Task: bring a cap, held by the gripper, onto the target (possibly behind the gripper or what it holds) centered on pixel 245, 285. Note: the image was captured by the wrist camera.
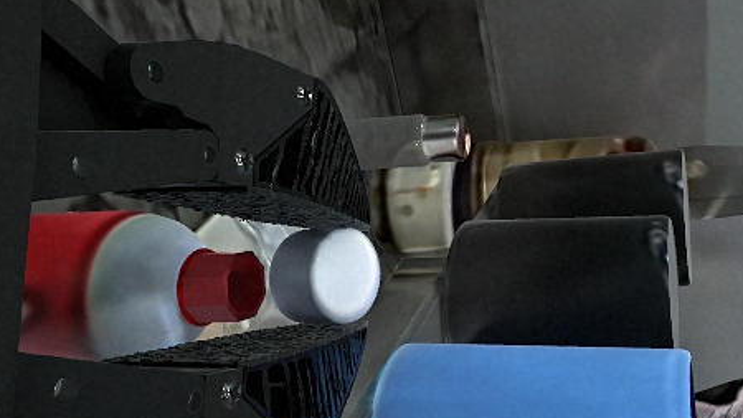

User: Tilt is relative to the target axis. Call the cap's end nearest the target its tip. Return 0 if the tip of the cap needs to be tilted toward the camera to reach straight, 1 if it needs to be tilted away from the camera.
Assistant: 0
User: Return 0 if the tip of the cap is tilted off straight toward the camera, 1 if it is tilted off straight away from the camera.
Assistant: 1
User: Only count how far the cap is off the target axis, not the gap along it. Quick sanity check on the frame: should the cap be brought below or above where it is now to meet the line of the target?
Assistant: Below
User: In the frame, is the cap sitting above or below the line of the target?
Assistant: Above
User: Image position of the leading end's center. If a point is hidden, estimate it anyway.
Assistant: (304, 276)
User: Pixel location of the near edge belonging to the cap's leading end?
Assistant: (265, 277)
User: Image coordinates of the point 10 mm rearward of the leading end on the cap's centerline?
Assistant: (334, 275)
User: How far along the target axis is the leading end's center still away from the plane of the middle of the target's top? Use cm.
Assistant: 1.58 cm
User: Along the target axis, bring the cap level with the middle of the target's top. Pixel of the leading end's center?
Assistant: (245, 278)
